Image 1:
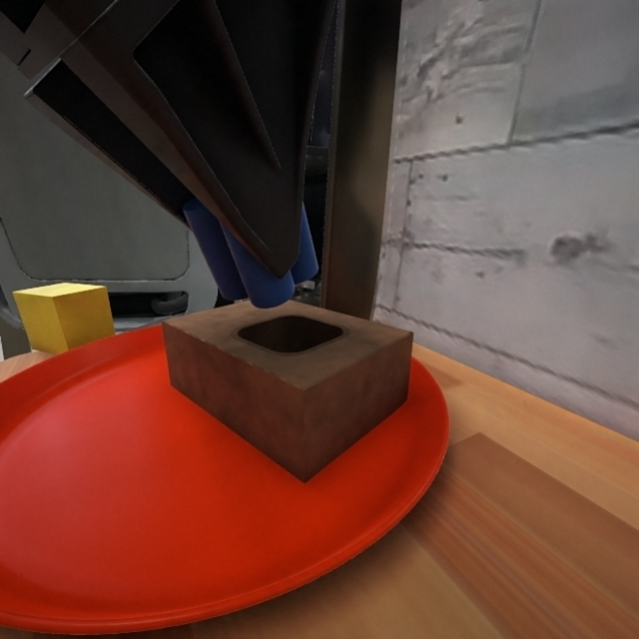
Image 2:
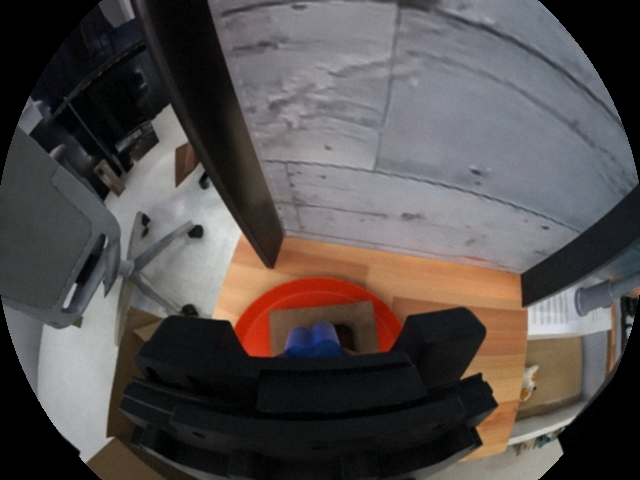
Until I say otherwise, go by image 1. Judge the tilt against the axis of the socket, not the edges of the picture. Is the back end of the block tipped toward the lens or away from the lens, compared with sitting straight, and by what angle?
Toward the lens, 18.1°

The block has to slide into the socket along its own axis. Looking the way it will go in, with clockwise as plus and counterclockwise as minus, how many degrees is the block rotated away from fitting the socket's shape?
-6.9°

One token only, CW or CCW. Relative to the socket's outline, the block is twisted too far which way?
CCW

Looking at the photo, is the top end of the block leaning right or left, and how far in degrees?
Left, 13.9°

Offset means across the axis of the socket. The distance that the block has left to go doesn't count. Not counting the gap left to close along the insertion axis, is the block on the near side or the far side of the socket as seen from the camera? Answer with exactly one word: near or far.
far

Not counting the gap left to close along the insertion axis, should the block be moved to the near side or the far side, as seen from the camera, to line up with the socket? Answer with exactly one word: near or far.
near

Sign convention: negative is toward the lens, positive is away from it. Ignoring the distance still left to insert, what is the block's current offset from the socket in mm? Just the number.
12.6

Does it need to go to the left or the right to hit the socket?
right

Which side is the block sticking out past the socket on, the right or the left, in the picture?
left
